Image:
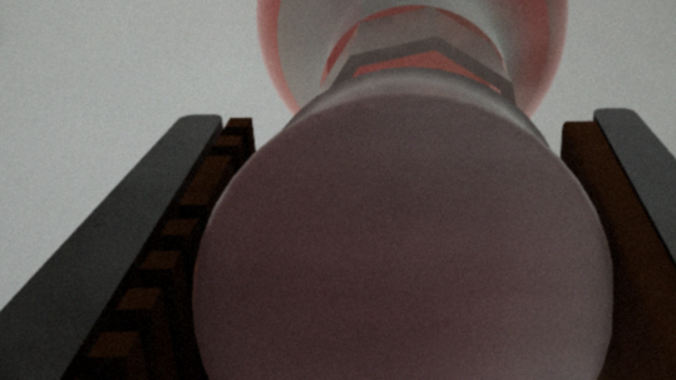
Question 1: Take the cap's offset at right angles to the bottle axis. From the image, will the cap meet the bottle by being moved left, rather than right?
No
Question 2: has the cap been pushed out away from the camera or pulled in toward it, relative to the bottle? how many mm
pushed out away from the camera, 5.0 mm
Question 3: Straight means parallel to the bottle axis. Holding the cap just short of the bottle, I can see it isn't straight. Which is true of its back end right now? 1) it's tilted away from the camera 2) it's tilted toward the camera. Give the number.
2
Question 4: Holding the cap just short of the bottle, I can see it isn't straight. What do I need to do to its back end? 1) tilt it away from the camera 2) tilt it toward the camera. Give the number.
1
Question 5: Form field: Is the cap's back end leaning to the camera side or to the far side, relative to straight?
The back end leans 12° to the camera side.
